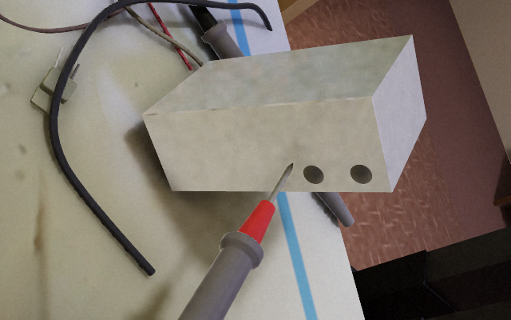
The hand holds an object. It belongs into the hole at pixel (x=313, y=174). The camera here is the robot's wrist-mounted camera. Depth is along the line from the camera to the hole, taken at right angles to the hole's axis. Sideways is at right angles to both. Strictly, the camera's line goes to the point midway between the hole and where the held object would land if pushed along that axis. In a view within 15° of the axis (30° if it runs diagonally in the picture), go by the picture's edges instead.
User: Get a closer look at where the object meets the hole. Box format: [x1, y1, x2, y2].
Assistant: [240, 110, 360, 230]
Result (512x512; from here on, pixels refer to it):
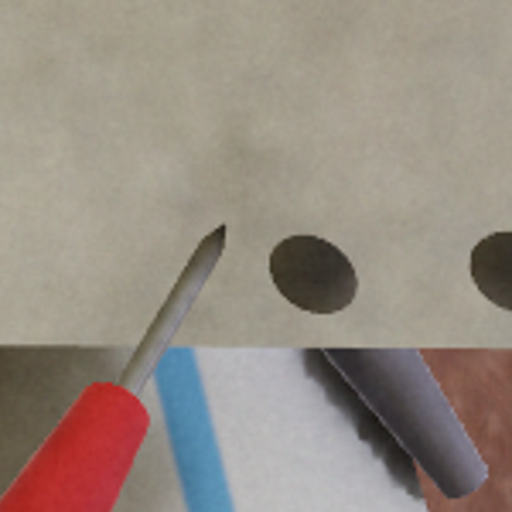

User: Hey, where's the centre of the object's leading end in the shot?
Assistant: (226,222)

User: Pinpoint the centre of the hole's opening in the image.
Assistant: (312,274)

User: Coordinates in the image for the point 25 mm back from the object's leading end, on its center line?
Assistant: (99,435)

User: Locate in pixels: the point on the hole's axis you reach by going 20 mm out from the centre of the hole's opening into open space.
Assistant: (216,418)

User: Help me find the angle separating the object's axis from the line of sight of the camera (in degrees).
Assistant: 47°

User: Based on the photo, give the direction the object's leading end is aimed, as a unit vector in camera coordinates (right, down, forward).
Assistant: [0.42, -0.63, 0.66]

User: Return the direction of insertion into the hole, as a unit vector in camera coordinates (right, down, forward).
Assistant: [0.43, -0.51, 0.74]

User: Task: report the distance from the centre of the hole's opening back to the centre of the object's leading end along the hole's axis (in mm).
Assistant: 0.1 mm

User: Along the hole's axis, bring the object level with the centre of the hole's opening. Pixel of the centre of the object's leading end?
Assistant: (226,221)

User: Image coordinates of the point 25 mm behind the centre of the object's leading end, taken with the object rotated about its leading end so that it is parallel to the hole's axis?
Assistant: (95,399)

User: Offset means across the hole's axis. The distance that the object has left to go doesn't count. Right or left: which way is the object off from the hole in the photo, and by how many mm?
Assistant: Left, 8.1 mm

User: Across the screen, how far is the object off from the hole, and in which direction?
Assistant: 8.1 mm to the left

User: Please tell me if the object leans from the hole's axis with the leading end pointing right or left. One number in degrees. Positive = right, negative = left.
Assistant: -4

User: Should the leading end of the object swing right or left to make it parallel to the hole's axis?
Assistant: right

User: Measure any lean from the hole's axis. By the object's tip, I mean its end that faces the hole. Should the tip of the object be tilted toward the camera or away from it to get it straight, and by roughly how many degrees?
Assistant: Away from the camera, 7°

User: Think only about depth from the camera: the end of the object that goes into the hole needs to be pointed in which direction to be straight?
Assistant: Away from the camera
